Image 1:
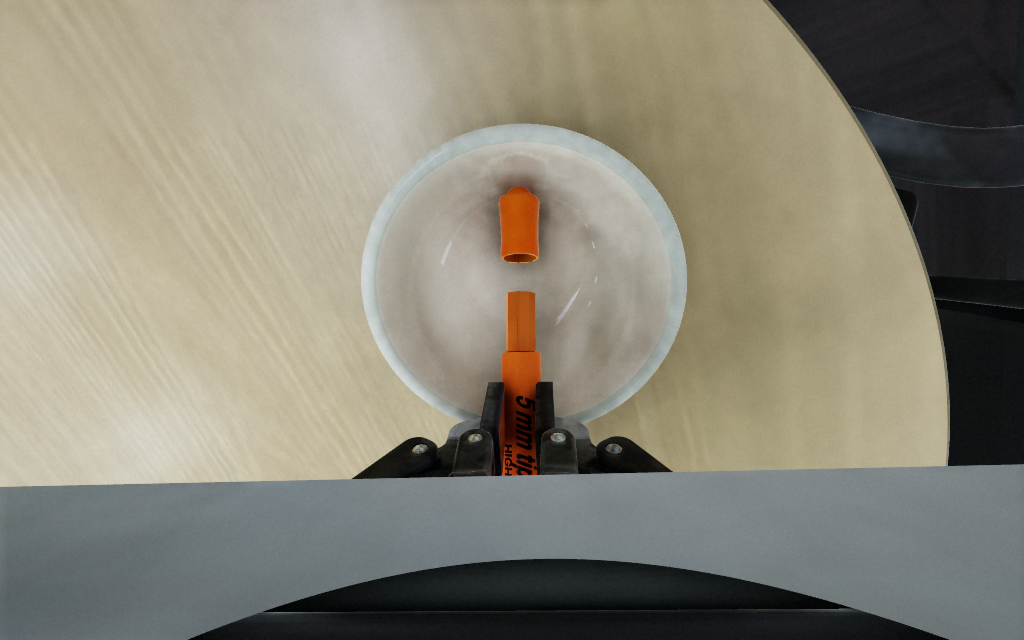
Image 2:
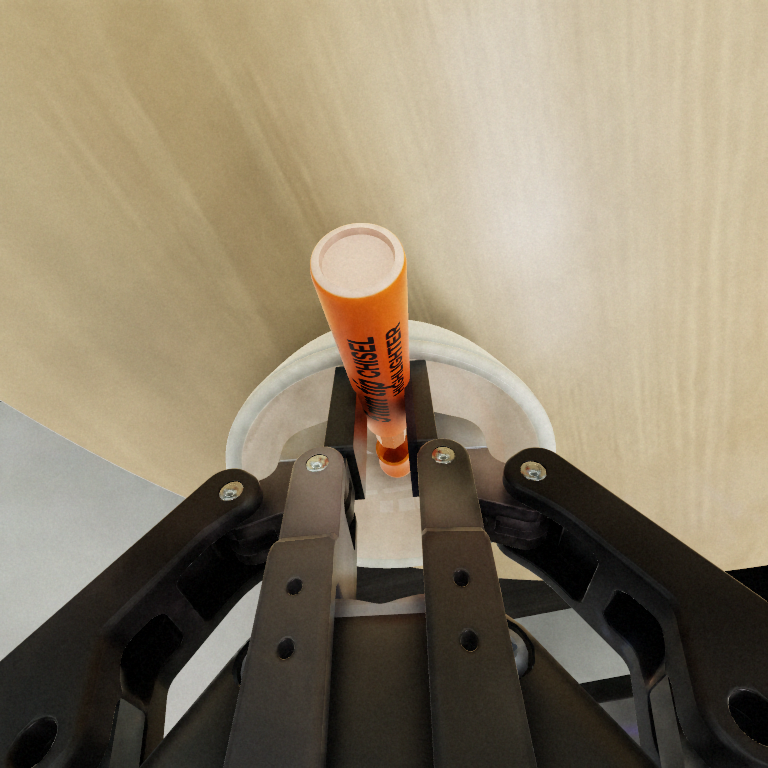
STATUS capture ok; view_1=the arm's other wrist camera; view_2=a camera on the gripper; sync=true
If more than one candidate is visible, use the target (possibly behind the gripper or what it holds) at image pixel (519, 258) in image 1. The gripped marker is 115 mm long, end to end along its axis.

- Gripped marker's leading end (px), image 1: (520, 293)
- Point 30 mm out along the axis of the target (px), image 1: (520, 323)
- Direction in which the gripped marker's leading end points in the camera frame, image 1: [0.00, -0.99, 0.13]
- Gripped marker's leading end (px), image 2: (391, 434)
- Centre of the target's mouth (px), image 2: (393, 447)
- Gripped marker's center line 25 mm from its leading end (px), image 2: (388, 416)
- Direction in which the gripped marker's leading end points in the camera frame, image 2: [0.07, 0.39, 0.92]
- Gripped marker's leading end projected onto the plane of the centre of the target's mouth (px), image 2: (393, 443)
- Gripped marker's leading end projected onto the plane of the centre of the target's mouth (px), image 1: (520, 259)
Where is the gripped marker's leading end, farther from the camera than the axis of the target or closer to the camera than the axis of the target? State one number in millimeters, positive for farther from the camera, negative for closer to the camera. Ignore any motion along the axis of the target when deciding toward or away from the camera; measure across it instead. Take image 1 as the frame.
1.9
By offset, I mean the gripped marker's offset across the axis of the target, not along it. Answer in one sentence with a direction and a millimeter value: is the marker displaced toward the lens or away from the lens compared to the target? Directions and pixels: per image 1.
It is displaced 1.9 mm away from the lens.
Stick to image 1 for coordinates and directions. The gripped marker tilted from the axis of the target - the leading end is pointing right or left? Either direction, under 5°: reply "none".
none
